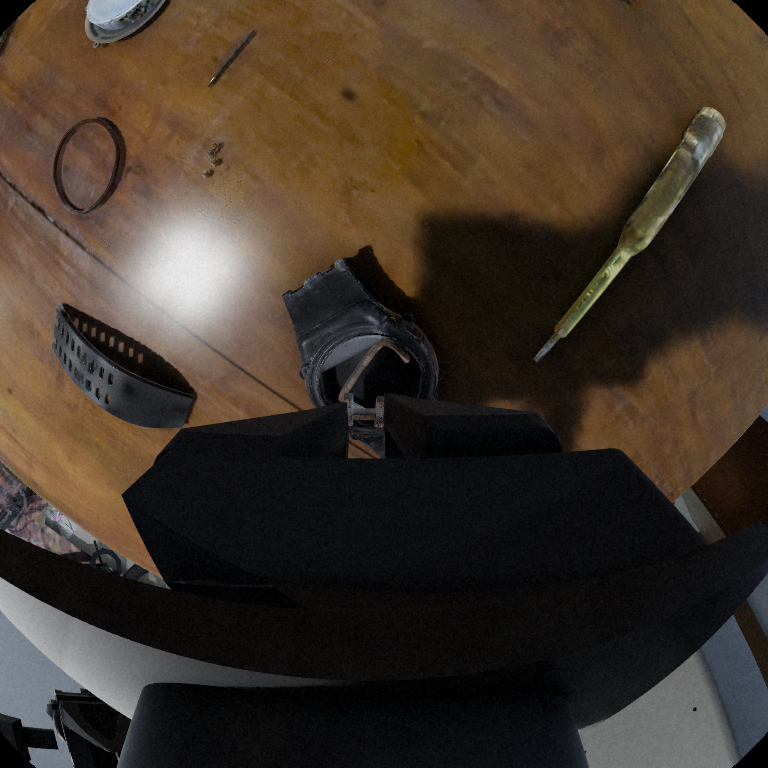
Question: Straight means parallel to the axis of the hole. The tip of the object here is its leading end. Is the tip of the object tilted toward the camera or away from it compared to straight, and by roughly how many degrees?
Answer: Toward the camera, 7°

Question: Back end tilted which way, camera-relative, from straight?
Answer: Away from the camera.

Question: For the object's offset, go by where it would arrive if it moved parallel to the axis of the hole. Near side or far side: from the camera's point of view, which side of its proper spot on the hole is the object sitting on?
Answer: Far side

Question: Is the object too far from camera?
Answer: Yes

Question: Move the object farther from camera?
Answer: No

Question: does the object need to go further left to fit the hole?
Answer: no

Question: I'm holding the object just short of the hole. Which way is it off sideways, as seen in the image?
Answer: Left.

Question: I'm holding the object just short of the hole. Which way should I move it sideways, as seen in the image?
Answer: Right.
